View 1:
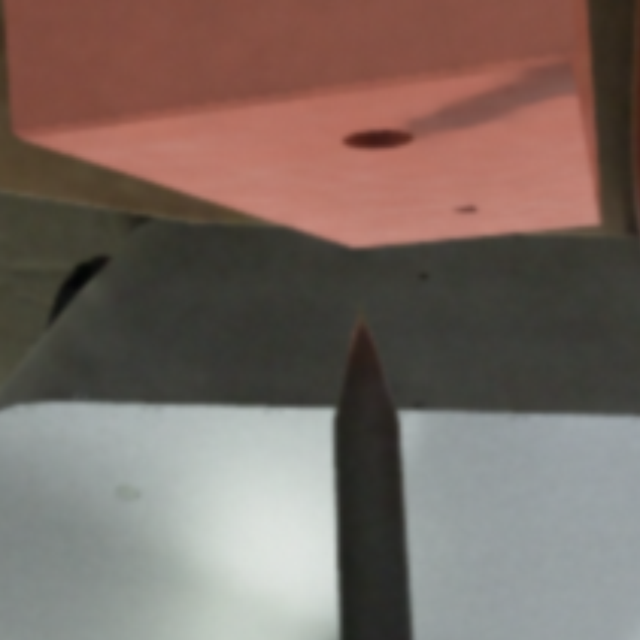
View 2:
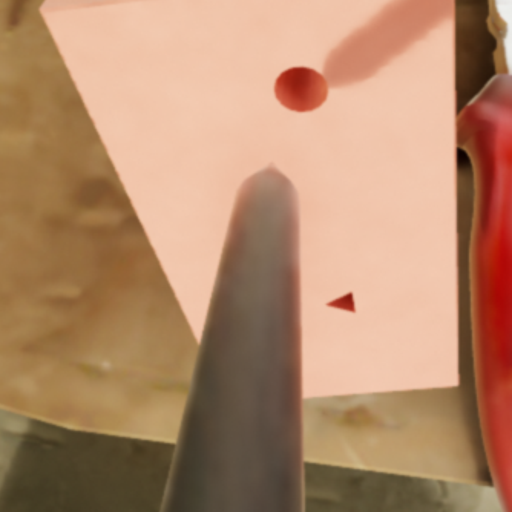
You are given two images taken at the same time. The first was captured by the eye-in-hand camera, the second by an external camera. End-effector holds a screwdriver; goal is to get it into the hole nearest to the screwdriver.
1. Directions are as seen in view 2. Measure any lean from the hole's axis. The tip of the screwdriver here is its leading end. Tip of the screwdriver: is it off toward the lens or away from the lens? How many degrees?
Away from the lens, 22°
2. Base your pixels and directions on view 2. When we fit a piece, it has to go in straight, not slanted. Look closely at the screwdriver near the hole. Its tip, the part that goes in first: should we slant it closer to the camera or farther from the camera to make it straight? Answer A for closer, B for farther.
A
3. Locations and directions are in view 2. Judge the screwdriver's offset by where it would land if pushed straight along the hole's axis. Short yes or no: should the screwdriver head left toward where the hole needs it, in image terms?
No
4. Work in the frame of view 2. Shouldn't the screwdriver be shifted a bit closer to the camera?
No
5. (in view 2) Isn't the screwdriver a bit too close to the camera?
Yes
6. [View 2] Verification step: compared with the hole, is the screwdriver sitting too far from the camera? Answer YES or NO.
NO
